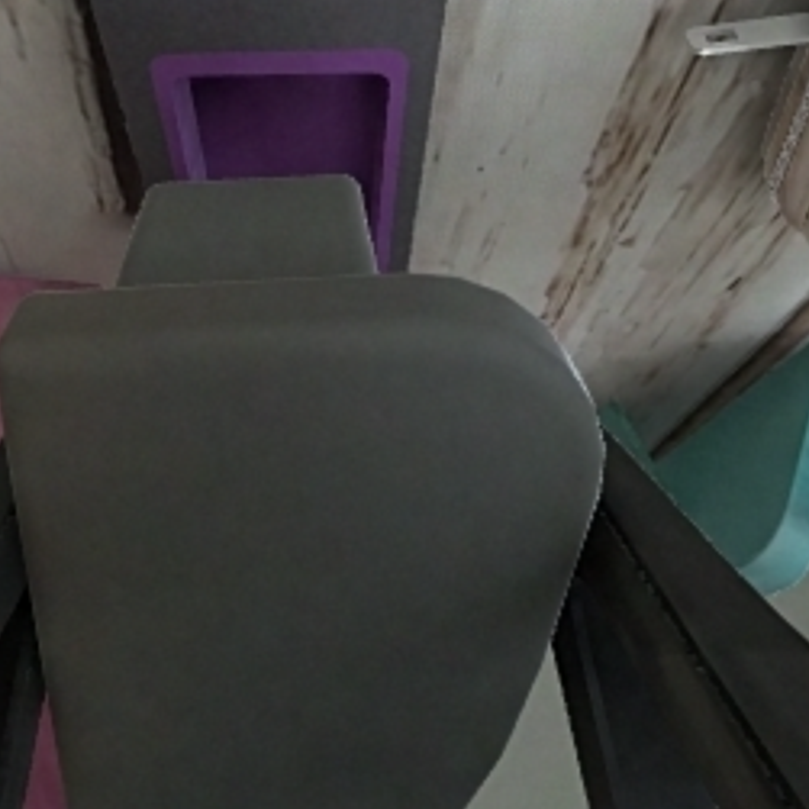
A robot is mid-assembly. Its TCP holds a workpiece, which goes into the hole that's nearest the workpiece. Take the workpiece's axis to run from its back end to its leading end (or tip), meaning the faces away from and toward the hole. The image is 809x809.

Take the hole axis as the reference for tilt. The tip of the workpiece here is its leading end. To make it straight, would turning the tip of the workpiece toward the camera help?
Yes
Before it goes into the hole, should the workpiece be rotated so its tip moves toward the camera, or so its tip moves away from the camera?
It should be rotated so its tip moves toward the camera.
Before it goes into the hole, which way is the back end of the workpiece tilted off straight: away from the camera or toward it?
The back end is tilted 26° toward the camera.
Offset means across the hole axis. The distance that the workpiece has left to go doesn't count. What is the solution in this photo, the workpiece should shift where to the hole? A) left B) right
B
